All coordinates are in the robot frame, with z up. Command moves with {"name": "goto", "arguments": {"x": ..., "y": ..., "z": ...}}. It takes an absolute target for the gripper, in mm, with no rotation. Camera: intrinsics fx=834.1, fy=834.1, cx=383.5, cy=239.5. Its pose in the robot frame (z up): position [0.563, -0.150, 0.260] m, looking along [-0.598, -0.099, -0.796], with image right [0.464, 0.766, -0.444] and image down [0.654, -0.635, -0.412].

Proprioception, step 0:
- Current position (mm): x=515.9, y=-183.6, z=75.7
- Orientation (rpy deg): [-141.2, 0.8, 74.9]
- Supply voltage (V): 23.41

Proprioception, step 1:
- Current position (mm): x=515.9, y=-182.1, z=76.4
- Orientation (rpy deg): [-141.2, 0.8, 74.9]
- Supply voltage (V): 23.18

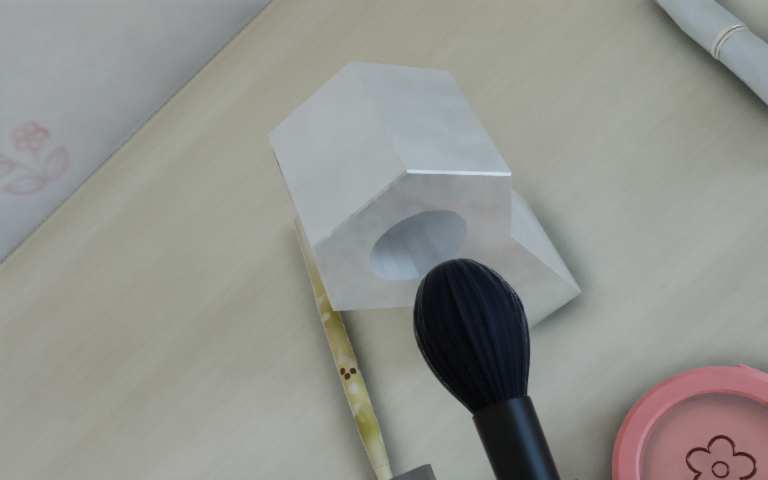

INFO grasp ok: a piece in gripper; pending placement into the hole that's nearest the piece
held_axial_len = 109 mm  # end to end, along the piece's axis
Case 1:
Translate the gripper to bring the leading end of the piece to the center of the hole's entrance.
{"name": "goto", "arguments": {"x": 503.3, "y": -185.2, "z": 72.0}}
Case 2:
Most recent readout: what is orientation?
[-141.2, 0.8, 74.9]
